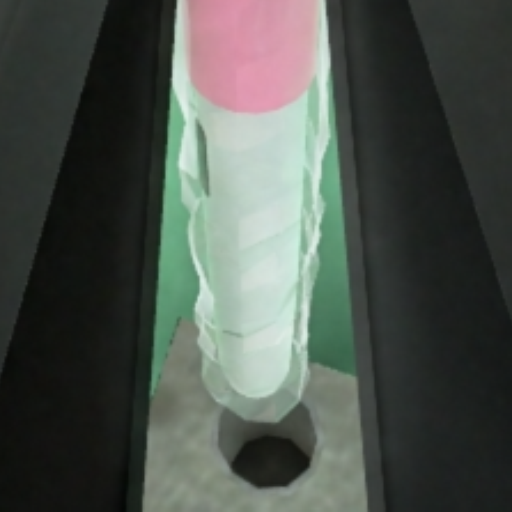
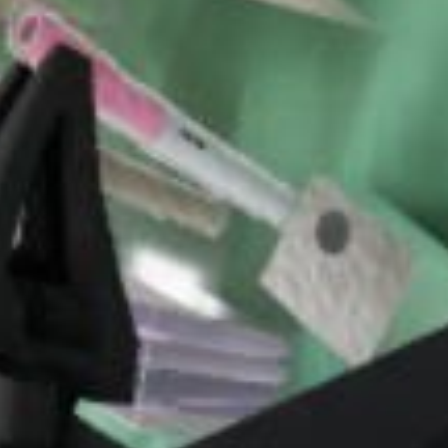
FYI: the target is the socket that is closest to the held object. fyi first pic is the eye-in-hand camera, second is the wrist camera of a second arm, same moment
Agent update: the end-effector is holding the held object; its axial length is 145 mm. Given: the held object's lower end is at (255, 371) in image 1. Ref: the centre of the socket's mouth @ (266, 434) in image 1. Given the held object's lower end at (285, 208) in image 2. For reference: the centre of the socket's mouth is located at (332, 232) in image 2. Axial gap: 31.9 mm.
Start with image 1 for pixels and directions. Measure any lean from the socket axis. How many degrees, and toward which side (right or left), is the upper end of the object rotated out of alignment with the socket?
3° to the right

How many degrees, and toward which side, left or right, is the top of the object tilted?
3 degrees, right

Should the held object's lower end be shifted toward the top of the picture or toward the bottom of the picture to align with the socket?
Down

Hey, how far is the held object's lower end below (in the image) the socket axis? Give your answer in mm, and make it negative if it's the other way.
-1.8

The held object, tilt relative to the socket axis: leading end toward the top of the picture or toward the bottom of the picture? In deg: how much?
5° down

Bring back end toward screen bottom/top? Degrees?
Toward screen bottom, 5°
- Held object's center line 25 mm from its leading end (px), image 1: (254, 301)
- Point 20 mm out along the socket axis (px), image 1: (262, 404)
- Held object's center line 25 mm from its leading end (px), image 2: (247, 185)
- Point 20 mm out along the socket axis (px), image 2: (303, 221)
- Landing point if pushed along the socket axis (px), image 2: (332, 227)
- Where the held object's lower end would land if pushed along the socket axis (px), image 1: (262, 424)
